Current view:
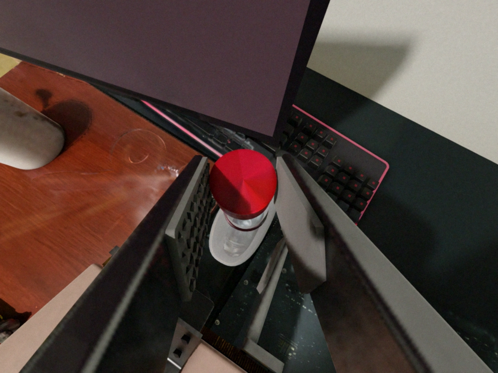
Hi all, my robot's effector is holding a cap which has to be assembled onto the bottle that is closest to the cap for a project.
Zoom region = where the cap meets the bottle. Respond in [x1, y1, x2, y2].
[160, 130, 290, 260]
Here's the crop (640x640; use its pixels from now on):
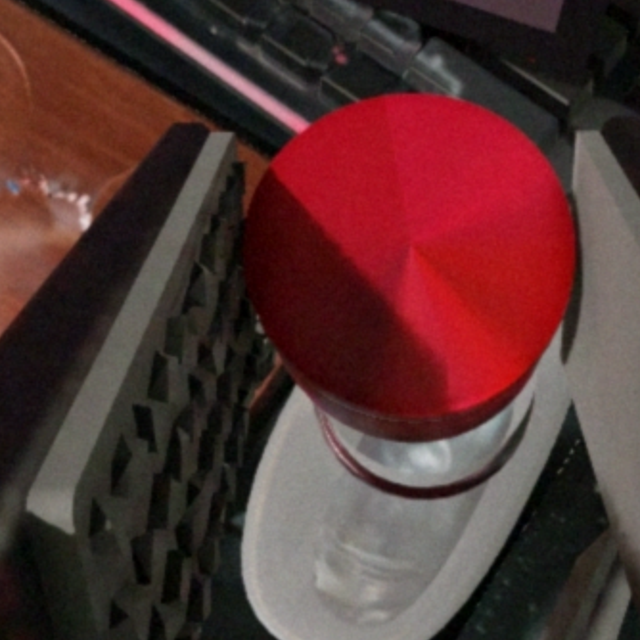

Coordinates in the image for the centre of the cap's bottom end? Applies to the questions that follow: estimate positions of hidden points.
[411, 297]

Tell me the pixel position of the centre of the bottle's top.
[426, 360]

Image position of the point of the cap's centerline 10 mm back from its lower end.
[411, 270]

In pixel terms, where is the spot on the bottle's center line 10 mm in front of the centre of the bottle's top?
[427, 341]

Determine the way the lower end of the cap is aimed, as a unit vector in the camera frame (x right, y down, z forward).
[-0.03, 0.27, 0.96]

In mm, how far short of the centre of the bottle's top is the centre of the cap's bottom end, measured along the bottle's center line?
Hard to tell from nearly end-on: roughly 3 to 14 mm. A look from the side would settle it.

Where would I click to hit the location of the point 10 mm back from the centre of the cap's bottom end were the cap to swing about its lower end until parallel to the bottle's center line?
[411, 269]

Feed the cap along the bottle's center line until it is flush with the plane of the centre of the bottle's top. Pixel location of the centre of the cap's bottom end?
[411, 315]

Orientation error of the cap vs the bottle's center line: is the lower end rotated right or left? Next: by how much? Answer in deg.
0°

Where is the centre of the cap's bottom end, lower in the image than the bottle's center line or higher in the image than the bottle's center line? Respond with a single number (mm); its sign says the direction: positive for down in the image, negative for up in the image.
-5.2

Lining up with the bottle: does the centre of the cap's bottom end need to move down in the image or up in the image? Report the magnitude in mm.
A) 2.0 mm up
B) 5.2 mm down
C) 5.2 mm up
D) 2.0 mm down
B
